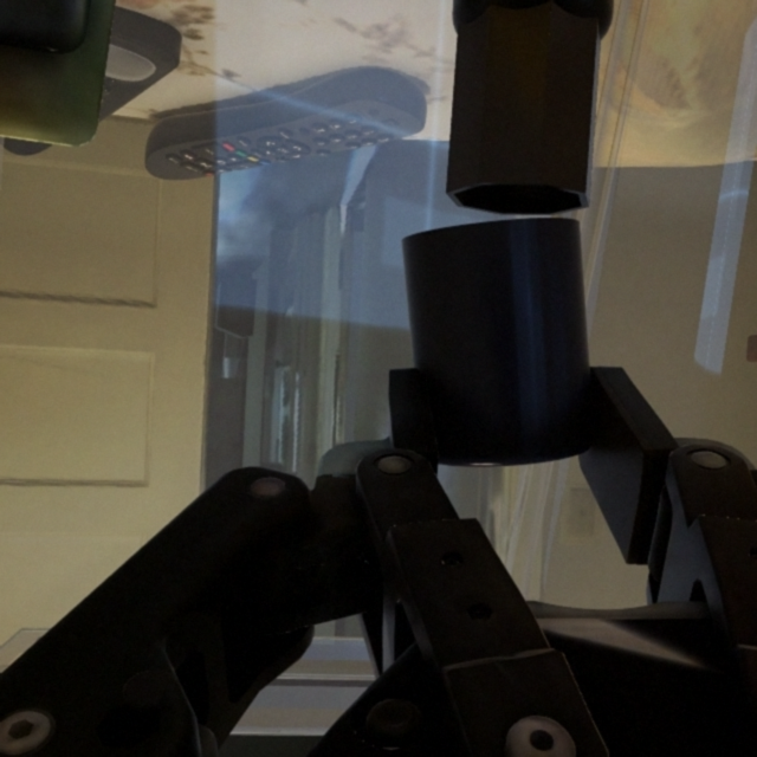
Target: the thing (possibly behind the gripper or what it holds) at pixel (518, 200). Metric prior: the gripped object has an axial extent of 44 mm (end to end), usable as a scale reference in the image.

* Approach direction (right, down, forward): [0.07, -1.00, 0.02]
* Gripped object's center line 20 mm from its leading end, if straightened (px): (482, 333)
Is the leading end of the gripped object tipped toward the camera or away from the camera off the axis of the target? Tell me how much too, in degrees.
5 deg toward
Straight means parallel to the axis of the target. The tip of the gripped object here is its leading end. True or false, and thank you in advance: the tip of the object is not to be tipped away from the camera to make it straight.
False
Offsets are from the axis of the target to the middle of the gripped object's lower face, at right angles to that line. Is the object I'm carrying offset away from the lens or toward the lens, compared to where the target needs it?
It's offset toward the lens.
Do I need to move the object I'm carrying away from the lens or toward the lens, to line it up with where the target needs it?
I need to move it away from the lens.
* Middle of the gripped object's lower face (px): (489, 231)
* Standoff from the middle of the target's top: 7.0 mm
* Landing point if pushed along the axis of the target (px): (491, 195)
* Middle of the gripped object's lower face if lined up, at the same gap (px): (515, 235)
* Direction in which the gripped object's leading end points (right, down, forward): [-0.09, -0.99, -0.05]
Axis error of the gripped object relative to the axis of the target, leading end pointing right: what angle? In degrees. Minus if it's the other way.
-9
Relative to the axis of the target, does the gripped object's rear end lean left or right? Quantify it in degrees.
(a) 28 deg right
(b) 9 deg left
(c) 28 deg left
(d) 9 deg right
d
